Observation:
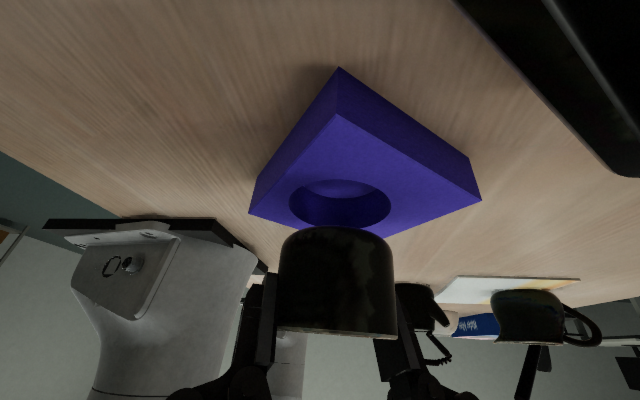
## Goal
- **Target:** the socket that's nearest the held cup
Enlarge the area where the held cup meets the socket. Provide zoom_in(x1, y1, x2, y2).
zoom_in(180, 110, 470, 400)
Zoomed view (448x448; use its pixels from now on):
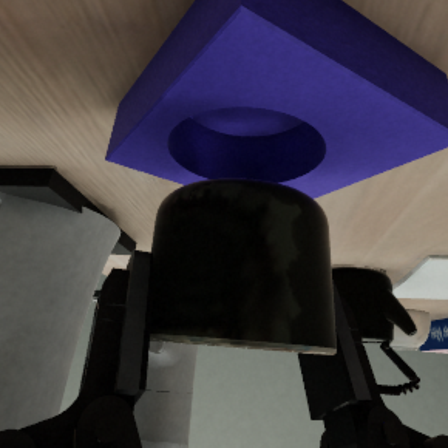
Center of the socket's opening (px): [245, 152]
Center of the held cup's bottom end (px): [241, 204]
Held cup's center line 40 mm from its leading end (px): [236, 332]
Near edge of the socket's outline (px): [247, 106]
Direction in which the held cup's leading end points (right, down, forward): [0.07, -0.87, 0.48]
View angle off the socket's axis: 61°
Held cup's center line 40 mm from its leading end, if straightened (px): [236, 332]
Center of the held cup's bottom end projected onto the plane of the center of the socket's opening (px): [244, 147]
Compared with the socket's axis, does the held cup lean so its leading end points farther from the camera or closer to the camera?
Closer
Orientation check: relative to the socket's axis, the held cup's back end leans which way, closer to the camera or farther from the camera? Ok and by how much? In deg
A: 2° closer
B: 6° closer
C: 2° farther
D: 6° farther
C
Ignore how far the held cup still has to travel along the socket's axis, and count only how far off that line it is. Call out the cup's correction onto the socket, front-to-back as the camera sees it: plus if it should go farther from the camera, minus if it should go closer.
+4.3 mm
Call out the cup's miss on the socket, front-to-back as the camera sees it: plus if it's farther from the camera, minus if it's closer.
-4.3 mm
